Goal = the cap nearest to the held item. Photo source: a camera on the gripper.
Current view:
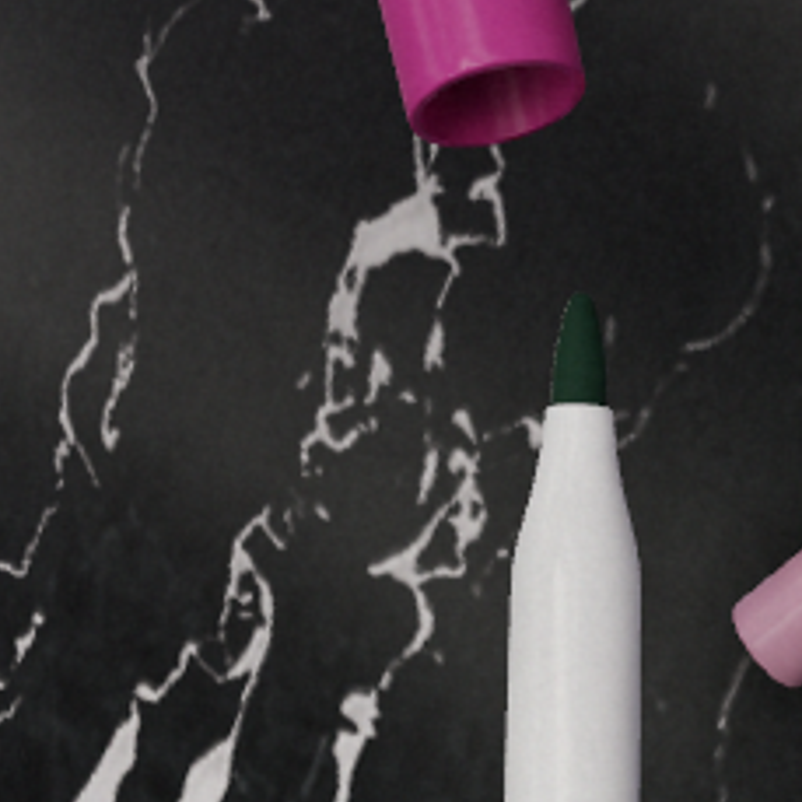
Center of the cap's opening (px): (497, 105)
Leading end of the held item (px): (581, 292)
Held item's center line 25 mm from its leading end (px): (573, 712)
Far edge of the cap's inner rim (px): (506, 138)
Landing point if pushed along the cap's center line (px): (541, 114)
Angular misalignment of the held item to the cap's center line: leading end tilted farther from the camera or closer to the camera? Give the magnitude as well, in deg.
Closer, 7°
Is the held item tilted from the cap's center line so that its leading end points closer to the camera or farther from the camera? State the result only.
Closer
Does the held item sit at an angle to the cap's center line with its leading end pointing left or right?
Right
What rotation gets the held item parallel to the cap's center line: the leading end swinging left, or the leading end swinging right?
Left
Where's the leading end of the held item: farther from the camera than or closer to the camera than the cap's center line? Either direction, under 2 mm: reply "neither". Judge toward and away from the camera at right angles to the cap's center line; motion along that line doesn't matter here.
Farther
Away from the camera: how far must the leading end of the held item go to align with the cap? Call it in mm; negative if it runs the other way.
-2.7
